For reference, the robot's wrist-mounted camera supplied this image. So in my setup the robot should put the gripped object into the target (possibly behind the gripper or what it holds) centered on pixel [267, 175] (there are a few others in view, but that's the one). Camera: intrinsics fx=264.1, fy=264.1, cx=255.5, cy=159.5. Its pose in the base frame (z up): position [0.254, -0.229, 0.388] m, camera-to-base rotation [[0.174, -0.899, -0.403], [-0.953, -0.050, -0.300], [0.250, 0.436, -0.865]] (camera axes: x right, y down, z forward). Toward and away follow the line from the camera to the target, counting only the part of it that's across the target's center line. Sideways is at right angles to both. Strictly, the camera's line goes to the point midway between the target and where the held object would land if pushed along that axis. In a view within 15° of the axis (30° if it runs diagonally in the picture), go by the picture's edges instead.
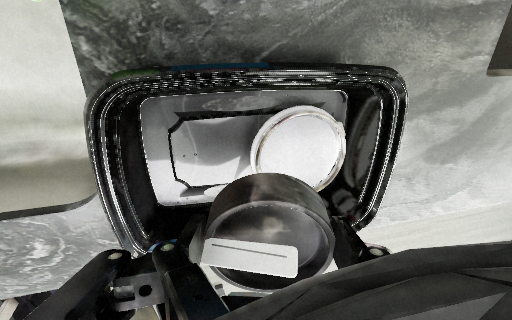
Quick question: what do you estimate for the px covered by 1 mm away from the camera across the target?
1.1
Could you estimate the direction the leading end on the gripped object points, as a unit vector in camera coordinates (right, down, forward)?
[0.02, -0.50, 0.87]
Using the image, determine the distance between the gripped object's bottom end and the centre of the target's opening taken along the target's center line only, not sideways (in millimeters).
31.6
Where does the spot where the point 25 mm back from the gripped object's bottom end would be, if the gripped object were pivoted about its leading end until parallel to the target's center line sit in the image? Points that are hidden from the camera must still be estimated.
(280, 248)
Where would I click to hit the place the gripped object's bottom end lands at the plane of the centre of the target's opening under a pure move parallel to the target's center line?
(255, 194)
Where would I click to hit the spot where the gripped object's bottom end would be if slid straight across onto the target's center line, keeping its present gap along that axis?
(282, 200)
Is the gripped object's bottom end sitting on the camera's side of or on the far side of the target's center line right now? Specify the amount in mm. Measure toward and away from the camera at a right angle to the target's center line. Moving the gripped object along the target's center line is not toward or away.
9.7 mm to the far side
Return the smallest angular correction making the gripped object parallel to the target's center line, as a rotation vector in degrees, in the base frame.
[15, 6, 0]
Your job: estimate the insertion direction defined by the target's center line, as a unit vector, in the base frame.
[0.00, 0.00, -1.00]
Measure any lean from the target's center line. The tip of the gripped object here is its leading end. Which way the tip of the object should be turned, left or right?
It should be turned to the left.
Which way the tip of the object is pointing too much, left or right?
It points too much to the right.
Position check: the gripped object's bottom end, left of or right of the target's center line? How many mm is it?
14.2 mm left
